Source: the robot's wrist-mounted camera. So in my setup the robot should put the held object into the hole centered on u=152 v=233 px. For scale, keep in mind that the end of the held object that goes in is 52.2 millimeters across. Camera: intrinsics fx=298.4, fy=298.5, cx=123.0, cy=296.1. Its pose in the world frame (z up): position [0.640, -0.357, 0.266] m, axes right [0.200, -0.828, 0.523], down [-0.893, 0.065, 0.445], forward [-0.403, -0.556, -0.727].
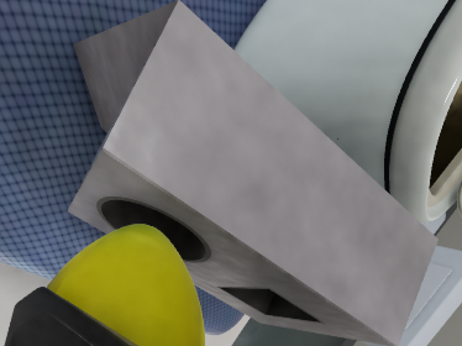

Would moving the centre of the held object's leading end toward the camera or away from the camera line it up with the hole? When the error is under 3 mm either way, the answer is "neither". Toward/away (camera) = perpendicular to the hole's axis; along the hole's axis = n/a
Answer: Away
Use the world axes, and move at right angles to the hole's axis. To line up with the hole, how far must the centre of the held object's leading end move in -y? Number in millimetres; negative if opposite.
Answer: 18.5
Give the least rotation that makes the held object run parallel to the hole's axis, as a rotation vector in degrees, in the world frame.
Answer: [-7, -12, 0]
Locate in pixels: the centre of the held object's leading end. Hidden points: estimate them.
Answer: [147, 228]
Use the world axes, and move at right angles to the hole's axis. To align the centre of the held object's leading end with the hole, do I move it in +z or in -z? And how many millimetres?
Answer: -z, 22.0 mm
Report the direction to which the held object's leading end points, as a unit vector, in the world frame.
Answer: [0.78, -0.42, -0.46]
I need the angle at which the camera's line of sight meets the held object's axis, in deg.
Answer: 62°
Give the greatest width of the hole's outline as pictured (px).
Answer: 114 px
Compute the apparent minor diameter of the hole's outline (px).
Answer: 38 px
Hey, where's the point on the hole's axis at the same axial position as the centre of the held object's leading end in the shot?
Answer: [142, 252]
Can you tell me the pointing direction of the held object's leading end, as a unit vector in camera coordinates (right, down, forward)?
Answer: [0.27, -0.93, 0.25]
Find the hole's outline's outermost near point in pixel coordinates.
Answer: [162, 213]
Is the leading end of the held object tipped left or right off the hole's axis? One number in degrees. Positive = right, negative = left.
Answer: -9
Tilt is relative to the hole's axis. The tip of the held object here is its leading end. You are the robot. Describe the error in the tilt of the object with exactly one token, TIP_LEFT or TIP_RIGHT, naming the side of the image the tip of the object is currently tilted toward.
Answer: TIP_LEFT
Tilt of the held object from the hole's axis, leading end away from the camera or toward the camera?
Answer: Away
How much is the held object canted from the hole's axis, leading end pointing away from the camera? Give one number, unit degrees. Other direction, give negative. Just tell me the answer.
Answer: 10
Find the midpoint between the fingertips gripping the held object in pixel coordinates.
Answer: [95, 324]
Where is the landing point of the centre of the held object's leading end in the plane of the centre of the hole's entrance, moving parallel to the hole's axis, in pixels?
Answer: [159, 203]
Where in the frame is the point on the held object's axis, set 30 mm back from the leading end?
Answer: [124, 308]
